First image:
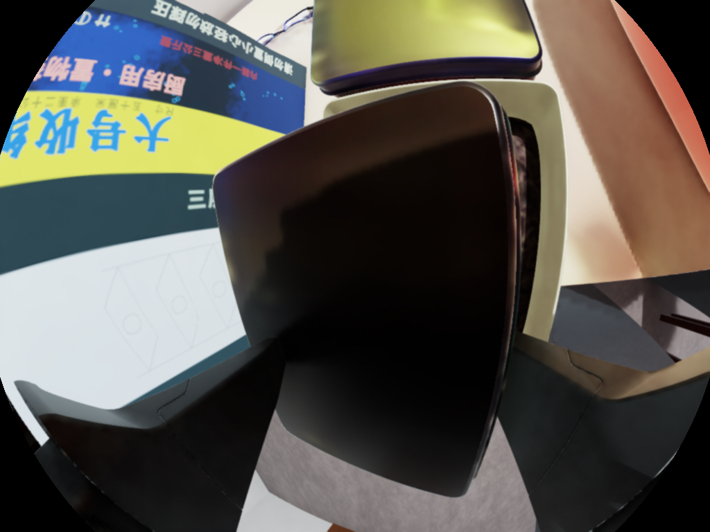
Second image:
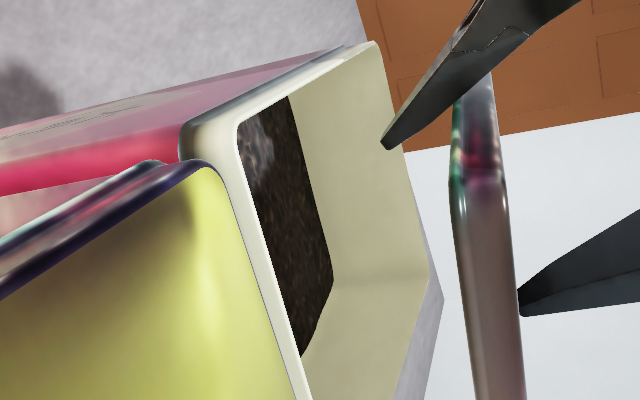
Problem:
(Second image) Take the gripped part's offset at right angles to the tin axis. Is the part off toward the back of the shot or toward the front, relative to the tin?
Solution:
Toward the back
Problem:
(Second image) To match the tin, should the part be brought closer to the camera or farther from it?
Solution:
Closer
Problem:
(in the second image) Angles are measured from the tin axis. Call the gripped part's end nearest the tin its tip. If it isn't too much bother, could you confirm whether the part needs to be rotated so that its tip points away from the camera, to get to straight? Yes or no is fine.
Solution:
Yes
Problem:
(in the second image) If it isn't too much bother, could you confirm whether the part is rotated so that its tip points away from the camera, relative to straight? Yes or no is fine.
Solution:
No
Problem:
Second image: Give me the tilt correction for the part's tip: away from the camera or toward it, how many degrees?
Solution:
Away from the camera, 6°
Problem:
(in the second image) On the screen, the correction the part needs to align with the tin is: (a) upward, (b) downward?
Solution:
(a) upward
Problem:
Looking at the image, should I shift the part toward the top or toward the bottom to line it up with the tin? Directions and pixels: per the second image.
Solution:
Shift it toward the top of the image.
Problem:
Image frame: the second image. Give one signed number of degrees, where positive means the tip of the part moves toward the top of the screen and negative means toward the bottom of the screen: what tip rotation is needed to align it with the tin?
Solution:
-2
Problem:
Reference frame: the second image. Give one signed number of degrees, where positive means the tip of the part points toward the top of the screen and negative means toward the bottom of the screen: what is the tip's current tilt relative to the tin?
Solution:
2
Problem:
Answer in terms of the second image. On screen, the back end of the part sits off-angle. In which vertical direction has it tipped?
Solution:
Down
